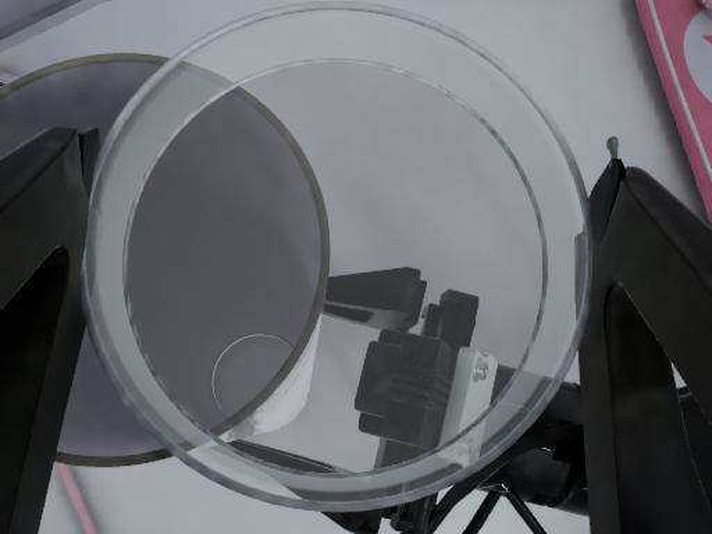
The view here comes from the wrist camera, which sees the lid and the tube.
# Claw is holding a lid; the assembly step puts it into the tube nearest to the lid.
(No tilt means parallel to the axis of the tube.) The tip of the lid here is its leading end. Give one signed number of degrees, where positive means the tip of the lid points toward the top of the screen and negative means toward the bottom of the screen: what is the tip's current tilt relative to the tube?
2.5

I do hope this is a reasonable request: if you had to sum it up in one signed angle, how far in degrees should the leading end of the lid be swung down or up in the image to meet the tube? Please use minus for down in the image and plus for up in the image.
-2.5°

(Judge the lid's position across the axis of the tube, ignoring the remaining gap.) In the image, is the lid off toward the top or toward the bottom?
Bottom

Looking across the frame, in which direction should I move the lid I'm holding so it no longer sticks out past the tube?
To the left.

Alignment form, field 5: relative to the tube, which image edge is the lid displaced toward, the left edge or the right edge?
Right edge

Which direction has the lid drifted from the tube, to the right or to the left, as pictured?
It has drifted to the right.
